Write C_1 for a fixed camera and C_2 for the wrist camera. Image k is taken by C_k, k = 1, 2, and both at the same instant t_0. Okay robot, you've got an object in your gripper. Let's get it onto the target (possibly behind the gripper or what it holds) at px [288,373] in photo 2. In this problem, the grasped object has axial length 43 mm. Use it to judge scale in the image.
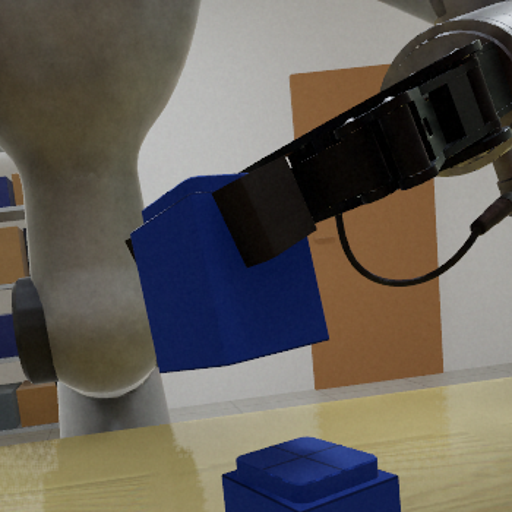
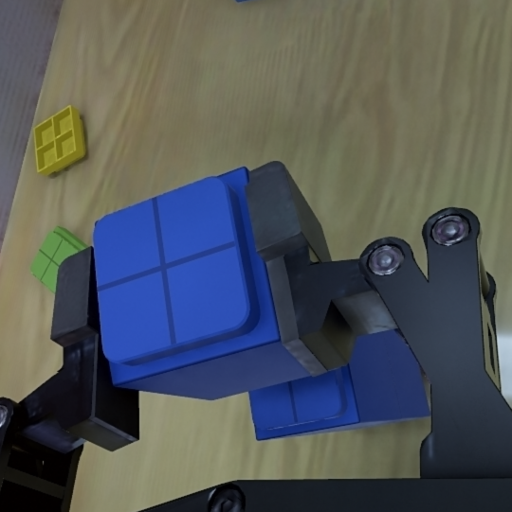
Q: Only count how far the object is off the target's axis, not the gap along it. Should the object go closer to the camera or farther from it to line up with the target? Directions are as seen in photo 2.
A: Farther

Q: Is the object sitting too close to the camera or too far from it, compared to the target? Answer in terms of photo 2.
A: Too close

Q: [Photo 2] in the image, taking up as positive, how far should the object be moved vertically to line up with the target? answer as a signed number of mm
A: -13 mm

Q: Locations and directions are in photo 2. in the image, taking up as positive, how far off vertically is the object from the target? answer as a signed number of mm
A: +13 mm

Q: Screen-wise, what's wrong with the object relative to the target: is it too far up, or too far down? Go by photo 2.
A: It's too far up on the screen.

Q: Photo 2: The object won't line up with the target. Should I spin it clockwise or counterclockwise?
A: Spin it 3° clockwise.

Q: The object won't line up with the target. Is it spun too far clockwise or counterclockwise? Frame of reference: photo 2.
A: It's spun 3° too far counterclockwise.

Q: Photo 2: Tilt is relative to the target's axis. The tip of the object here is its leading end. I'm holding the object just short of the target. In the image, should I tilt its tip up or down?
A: Up

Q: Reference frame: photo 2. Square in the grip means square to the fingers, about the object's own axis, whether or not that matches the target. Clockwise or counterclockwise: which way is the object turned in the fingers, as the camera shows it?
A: clockwise

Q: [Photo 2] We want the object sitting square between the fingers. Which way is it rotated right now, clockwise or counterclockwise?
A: Right now it's rotated clockwise, by 6°.

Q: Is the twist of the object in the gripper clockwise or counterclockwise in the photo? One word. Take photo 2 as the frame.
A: clockwise

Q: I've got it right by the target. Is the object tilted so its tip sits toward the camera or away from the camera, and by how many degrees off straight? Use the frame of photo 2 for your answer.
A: Tip away from the camera, 7°

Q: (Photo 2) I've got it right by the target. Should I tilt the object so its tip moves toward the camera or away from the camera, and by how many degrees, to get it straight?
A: Tip toward the camera, 7°
